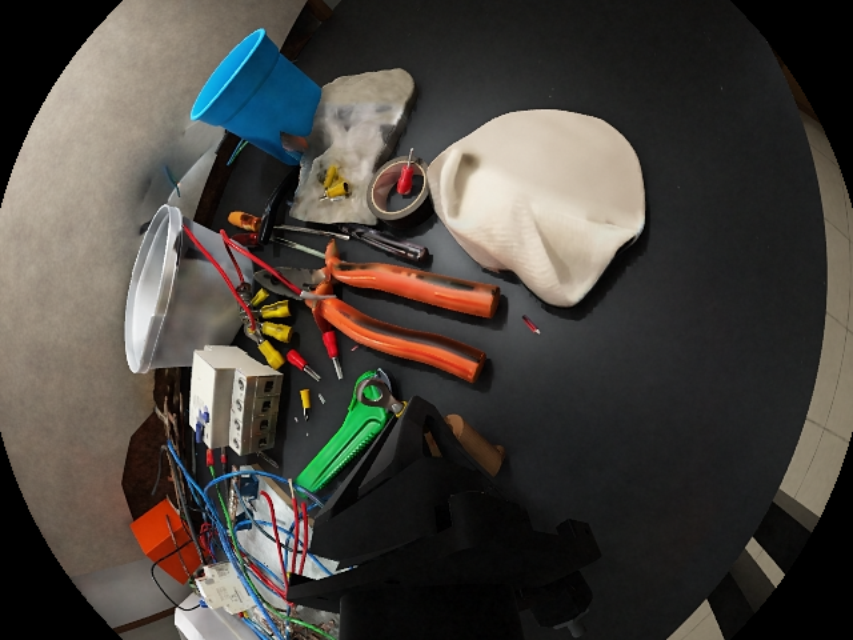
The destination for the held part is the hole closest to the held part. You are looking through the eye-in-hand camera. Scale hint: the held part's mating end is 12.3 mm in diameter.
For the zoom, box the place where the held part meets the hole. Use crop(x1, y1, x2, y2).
crop(350, 340, 490, 480)
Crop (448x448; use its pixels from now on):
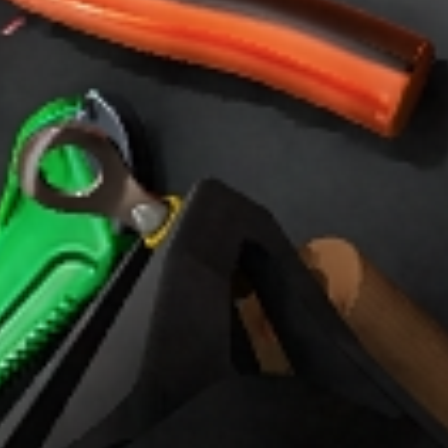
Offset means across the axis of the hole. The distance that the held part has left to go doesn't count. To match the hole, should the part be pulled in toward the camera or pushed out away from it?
Pulled in
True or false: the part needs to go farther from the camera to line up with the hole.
False
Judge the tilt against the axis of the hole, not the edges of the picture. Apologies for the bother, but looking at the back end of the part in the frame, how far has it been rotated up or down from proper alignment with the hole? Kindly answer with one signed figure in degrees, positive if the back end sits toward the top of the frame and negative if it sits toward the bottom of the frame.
-10°
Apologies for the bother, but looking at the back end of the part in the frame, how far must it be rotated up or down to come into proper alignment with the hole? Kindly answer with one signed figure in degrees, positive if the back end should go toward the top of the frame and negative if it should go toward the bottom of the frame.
+10°
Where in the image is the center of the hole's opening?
(292, 304)
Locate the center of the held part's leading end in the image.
(249, 269)
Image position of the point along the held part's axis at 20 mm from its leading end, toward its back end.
(154, 217)
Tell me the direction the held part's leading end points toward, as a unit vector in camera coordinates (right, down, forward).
[0.76, 0.56, 0.32]
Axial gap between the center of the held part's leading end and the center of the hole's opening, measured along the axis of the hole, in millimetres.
9.4 mm
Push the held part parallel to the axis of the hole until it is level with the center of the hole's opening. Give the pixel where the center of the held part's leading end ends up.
(285, 299)
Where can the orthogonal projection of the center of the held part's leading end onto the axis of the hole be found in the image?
(255, 274)
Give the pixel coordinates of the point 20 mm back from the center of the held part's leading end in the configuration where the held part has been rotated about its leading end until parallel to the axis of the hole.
(166, 198)
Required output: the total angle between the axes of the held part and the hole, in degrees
11
